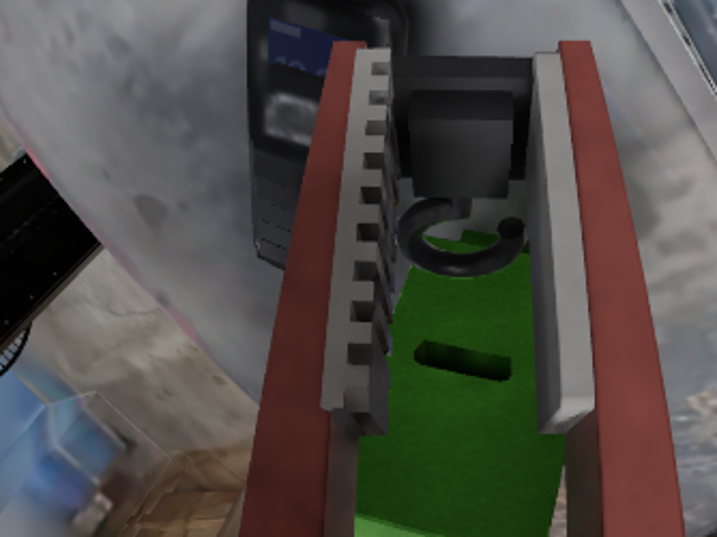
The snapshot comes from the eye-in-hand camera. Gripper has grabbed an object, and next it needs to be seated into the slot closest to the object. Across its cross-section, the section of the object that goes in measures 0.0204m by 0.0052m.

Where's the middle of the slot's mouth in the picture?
(463, 361)

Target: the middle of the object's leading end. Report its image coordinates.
(460, 273)

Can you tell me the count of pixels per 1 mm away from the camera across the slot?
4.2

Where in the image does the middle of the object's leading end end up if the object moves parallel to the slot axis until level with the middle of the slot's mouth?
(461, 364)

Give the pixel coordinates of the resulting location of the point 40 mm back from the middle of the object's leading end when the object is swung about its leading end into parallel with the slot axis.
(455, 84)

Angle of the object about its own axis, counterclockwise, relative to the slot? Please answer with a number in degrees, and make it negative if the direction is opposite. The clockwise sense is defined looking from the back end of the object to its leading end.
13

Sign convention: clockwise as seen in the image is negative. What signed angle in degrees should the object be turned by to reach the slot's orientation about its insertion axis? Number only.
-13

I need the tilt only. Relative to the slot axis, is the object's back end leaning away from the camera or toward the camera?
toward

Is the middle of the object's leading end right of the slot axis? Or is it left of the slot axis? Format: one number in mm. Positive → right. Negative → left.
0

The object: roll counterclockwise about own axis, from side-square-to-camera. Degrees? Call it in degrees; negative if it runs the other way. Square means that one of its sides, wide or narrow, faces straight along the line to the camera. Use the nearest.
-1

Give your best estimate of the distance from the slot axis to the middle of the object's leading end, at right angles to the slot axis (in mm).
1 mm
